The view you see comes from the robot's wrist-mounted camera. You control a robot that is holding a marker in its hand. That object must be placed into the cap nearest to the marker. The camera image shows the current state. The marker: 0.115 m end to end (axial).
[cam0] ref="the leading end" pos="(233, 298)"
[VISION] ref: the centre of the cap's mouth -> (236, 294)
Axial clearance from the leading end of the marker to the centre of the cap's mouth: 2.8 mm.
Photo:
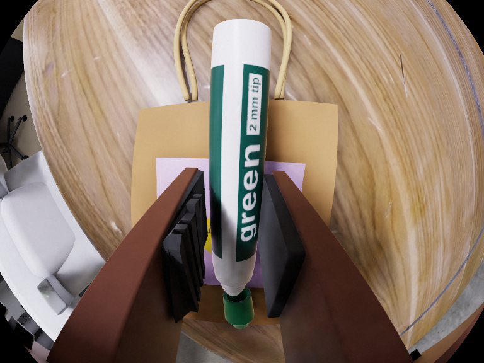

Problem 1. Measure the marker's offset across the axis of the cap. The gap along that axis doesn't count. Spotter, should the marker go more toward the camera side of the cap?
No

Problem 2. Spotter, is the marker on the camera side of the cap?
Yes

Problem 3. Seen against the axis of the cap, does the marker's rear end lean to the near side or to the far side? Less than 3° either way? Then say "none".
Near side
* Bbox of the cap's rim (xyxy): [225, 287, 248, 301]
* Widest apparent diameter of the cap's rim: 22 px
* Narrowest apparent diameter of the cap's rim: 14 px
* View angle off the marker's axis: 34°
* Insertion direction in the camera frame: [0.07, 0.98, 0.17]
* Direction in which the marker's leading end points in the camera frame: [-0.04, 0.94, 0.35]
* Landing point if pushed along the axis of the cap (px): (233, 301)
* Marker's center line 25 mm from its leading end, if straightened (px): (228, 260)
